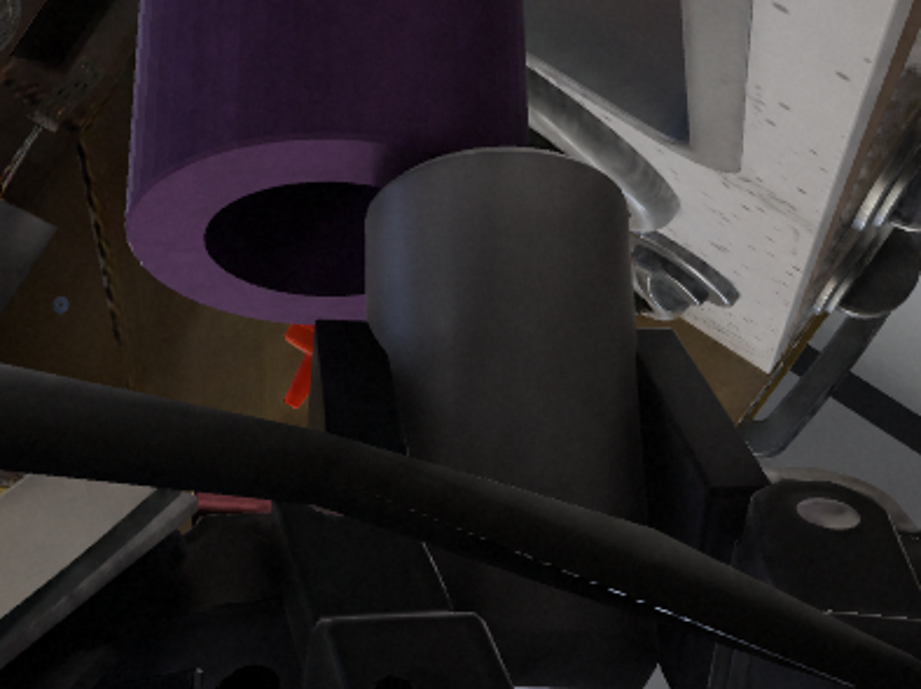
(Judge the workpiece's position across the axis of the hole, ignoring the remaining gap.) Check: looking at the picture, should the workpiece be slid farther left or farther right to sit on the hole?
Farther left
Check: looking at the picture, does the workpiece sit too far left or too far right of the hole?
Too far right
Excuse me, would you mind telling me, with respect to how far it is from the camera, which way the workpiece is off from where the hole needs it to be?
Too near the camera
